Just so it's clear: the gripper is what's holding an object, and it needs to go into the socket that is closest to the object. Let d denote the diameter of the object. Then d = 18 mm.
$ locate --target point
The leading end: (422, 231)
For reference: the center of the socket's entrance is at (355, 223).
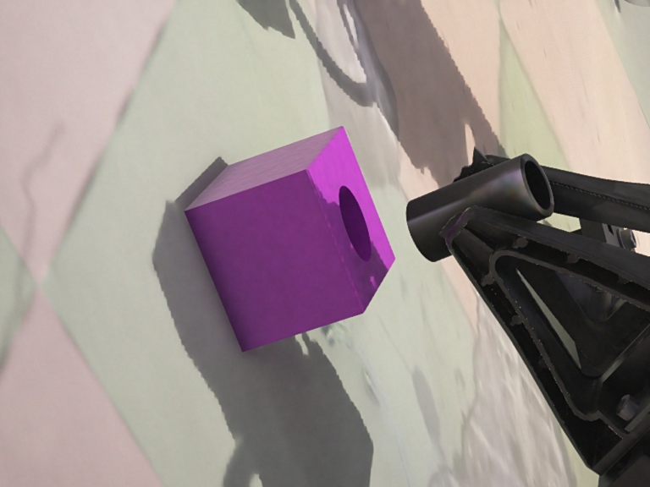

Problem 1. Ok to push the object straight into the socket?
No. Tilt the object's back end 3° toward the bottom of the picture and 9° away from the viewer, pivoting on its leading end. Move the object 7.8 mm toward the top of the picture and 1.7 mm away from the viewer. Then push it straight in.
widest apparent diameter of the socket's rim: 80 px
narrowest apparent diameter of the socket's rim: 21 px
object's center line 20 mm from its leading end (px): (486, 205)
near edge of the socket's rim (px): (344, 226)
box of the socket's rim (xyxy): [338, 185, 371, 261]
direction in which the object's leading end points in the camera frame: [-0.84, 0.34, 0.43]
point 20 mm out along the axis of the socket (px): (422, 201)
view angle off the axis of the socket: 75°
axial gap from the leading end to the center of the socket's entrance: 17.7 mm
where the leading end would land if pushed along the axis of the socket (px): (362, 251)
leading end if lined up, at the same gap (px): (414, 203)
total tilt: 10°
